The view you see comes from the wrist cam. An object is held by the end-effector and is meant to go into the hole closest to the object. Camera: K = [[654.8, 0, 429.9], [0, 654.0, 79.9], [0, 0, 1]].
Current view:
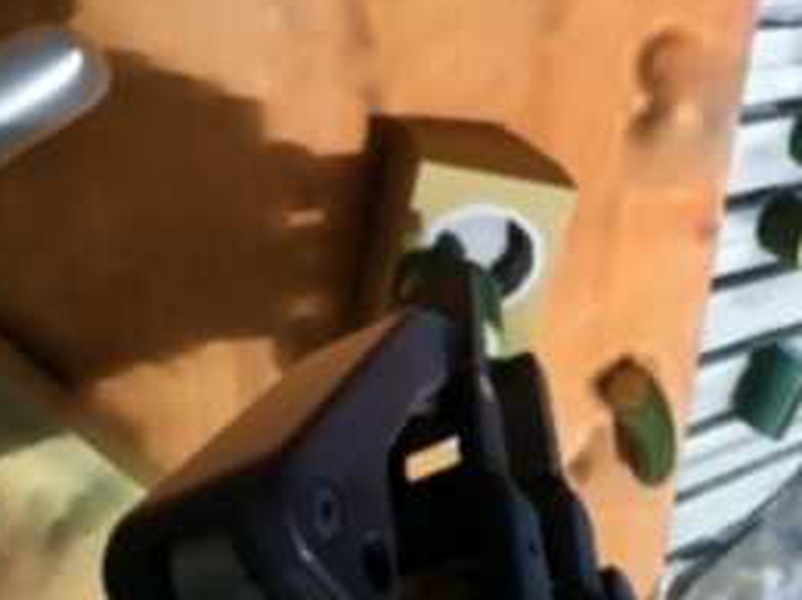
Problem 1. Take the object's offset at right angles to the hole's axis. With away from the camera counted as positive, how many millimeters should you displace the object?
-8 mm
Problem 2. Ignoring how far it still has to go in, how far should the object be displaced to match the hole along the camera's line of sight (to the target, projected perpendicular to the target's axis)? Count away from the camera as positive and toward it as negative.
-8 mm
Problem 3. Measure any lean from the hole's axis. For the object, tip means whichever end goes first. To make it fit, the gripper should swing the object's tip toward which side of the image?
Left
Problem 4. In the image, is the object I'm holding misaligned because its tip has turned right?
Yes
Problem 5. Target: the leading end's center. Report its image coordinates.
[451, 298]
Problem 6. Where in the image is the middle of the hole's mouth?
[481, 260]
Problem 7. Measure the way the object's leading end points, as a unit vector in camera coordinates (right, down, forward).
[0.06, -0.32, 0.94]
